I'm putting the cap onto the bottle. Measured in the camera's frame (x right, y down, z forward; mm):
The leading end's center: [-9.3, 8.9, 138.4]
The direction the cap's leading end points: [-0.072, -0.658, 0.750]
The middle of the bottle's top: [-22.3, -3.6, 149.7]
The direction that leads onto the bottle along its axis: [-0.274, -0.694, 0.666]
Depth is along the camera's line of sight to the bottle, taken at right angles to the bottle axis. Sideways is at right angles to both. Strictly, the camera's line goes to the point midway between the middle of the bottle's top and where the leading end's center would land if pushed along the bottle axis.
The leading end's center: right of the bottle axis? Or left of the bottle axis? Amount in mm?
7.8 mm right
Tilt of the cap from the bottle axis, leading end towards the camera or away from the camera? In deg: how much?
6.3° away
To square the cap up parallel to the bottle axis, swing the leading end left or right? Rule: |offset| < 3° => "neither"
Left
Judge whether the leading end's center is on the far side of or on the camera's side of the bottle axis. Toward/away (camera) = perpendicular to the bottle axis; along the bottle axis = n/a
Far side
